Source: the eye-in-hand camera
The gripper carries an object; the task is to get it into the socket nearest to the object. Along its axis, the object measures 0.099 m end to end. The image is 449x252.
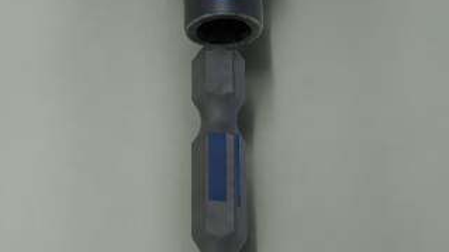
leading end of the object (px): (218, 53)
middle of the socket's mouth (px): (223, 31)
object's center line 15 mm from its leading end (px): (218, 160)
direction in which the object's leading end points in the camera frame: [0.00, -0.97, 0.25]
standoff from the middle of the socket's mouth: 1.7 mm
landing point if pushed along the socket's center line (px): (217, 41)
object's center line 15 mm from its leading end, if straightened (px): (220, 161)
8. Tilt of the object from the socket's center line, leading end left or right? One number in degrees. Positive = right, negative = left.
1
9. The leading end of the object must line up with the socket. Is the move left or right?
right
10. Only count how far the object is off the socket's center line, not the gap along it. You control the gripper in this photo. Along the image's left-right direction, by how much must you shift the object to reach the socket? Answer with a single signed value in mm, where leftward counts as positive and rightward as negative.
-0.8 mm
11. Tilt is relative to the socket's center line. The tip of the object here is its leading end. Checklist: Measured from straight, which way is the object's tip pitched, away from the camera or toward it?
The tip is pitched 2° away from the camera.
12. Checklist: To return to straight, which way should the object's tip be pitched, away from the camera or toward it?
The tip should be pitched 2° toward the camera.
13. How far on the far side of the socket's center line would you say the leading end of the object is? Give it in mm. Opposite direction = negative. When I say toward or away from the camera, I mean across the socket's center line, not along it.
3.0
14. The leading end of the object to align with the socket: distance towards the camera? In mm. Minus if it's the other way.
3.0
